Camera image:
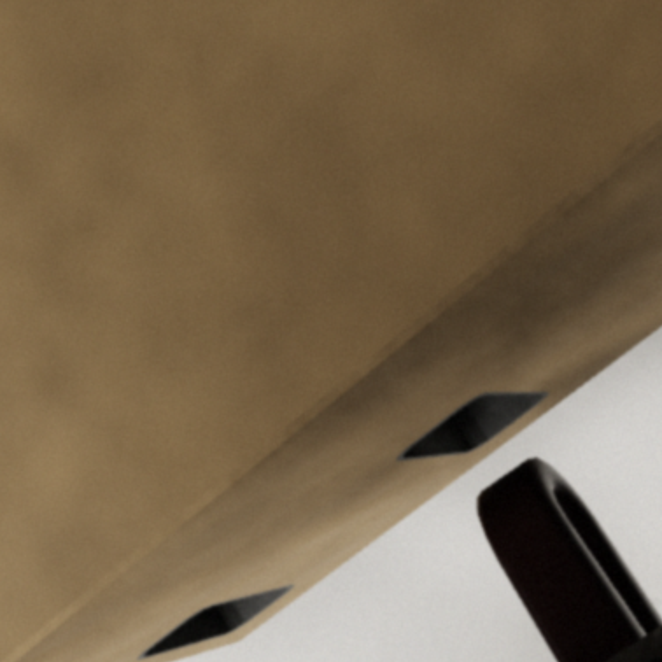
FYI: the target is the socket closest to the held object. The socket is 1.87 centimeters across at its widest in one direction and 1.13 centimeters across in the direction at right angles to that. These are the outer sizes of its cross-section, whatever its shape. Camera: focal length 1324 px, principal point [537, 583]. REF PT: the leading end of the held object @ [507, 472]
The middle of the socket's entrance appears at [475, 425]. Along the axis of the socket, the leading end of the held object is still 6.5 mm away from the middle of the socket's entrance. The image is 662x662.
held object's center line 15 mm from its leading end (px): [583, 594]
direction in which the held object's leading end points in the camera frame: [-0.52, -0.84, 0.11]
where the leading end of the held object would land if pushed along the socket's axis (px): [475, 420]
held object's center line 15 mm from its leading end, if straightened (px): [583, 593]
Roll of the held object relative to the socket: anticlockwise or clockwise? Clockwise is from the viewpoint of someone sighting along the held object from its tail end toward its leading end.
clockwise
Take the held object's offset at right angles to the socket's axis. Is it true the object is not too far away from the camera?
Yes
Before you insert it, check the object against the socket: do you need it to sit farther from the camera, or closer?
Farther
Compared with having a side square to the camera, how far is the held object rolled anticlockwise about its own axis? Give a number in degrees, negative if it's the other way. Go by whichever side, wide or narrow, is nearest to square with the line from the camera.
14
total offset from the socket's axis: 2 mm
